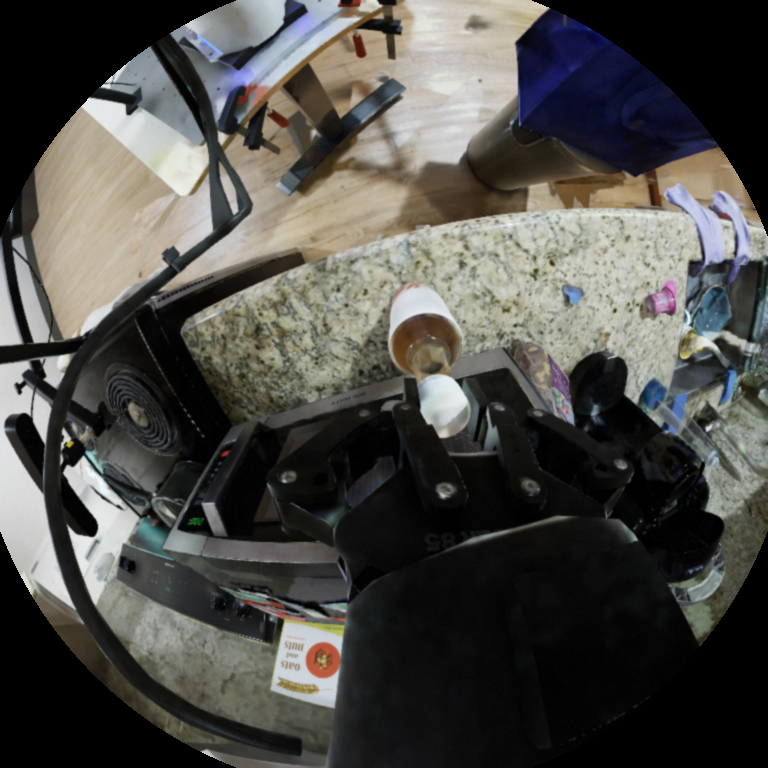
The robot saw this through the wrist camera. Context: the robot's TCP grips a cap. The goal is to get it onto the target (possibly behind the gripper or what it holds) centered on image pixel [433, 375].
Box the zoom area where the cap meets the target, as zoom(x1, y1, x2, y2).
zoom(390, 350, 500, 460)
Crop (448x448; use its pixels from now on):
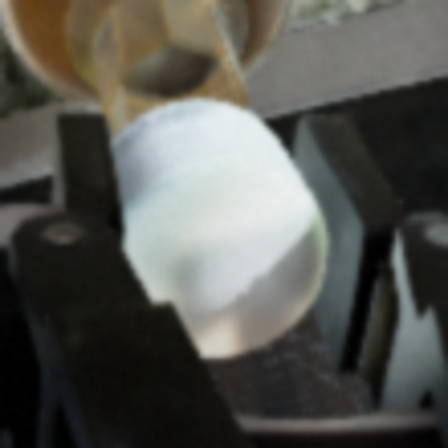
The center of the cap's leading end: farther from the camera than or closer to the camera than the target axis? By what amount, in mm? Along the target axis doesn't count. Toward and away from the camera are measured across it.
0.0 mm
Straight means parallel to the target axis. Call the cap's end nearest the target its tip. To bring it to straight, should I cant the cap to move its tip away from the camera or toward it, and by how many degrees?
Tip toward the camera, 8°
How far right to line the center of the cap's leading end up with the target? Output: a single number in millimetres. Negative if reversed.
0.4
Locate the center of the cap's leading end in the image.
[193, 194]
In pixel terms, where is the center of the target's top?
[175, 103]
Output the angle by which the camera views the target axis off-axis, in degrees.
30
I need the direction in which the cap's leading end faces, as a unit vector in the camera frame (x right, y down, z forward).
[0.04, -0.38, 0.92]
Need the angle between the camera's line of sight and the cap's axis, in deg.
27
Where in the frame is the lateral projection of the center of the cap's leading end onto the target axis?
[196, 193]
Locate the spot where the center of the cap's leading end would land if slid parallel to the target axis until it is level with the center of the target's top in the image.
[173, 104]
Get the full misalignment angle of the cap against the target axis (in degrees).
9
